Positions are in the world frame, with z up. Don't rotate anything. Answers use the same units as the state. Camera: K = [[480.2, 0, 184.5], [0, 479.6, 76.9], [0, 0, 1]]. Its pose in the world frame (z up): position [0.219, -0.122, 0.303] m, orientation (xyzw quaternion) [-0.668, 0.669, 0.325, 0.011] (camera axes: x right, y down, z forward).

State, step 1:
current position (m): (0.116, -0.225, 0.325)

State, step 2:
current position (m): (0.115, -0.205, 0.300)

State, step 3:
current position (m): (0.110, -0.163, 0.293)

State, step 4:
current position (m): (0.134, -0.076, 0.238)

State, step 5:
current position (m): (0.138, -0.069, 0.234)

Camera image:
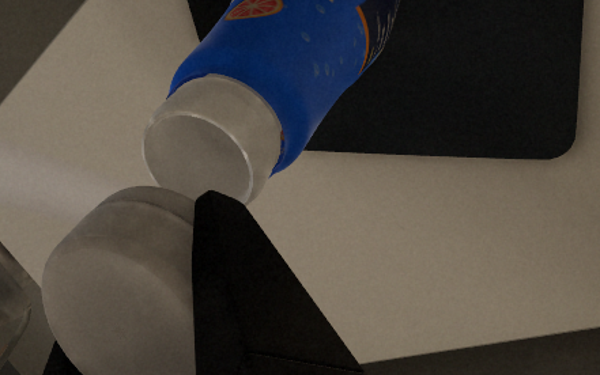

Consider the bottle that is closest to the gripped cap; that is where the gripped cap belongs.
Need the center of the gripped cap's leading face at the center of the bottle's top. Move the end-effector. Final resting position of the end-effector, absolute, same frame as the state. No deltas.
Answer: (0.149, -0.066, 0.211)
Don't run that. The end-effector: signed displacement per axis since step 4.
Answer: (0.004, 0.007, -0.004)
